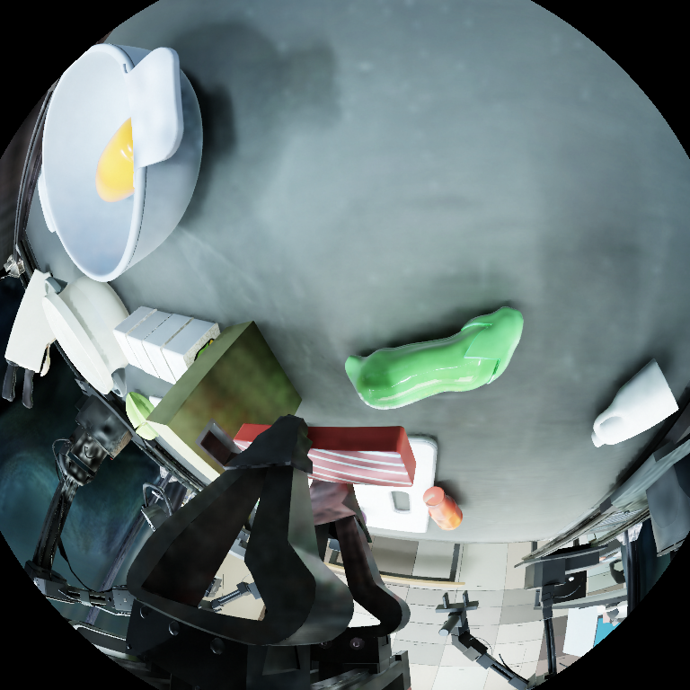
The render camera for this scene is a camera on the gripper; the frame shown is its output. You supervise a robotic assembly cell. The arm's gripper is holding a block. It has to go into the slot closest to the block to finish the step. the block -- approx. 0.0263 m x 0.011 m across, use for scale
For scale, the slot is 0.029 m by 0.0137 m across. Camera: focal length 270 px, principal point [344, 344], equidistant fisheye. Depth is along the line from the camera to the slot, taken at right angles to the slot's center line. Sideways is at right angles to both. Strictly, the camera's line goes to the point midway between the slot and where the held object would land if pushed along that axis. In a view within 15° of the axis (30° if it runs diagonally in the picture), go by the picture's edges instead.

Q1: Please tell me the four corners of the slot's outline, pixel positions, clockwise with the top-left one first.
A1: [214, 422], [245, 455], [234, 475], [199, 443]
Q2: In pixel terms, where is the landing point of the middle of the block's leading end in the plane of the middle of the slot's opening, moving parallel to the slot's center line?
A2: [231, 443]
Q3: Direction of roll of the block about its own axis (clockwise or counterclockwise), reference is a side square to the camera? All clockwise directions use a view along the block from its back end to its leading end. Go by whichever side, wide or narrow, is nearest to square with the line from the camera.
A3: Clockwise
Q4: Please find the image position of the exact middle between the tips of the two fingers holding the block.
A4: [311, 441]
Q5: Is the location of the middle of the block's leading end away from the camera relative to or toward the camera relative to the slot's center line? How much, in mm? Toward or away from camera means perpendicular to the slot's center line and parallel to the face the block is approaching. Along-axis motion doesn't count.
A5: 4.2 mm away
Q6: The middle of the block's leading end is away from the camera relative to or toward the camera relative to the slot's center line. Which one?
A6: Away
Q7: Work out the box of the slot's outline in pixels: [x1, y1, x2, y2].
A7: [199, 422, 245, 475]
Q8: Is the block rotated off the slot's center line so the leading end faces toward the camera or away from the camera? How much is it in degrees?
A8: 1° away
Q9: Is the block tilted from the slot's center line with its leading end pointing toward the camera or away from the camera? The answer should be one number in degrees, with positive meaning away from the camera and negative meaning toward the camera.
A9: 1
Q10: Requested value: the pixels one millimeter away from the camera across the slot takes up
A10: 1.5
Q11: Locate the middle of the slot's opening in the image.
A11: [224, 450]
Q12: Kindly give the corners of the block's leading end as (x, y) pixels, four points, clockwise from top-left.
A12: [242, 422], [270, 454], [262, 470], [231, 439]
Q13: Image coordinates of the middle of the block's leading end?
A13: [252, 447]
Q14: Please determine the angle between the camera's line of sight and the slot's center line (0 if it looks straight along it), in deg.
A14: 39
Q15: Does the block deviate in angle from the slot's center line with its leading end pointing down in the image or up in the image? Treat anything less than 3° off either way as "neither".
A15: neither
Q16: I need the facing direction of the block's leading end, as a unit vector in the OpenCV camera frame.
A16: [-0.89, 0.13, 0.44]
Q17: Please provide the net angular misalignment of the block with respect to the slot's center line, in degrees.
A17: 1
